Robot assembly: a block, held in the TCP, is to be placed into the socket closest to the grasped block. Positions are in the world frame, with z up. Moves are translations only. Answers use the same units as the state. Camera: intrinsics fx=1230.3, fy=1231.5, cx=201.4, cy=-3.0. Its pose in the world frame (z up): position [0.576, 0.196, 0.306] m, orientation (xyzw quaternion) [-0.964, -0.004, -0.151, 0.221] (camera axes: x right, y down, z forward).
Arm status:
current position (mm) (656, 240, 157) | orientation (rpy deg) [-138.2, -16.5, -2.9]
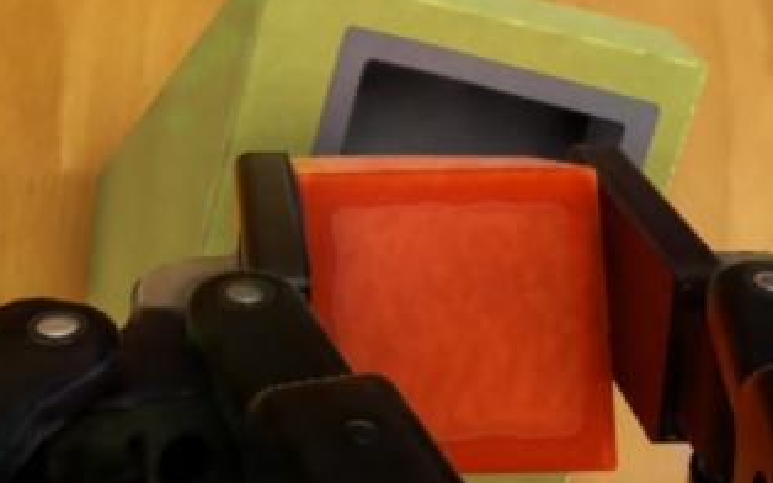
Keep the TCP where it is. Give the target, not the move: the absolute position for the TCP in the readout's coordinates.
(656, 240, 157)
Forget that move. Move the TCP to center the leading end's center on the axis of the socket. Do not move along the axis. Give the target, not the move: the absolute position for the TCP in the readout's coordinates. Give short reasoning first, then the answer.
Now at (656, 240, 157)
Move by (8, 3, 6)
x: 656 + 8 = 664
y: 240 + 3 = 243
z: 157 + 6 = 163
Answer: (664, 243, 163)
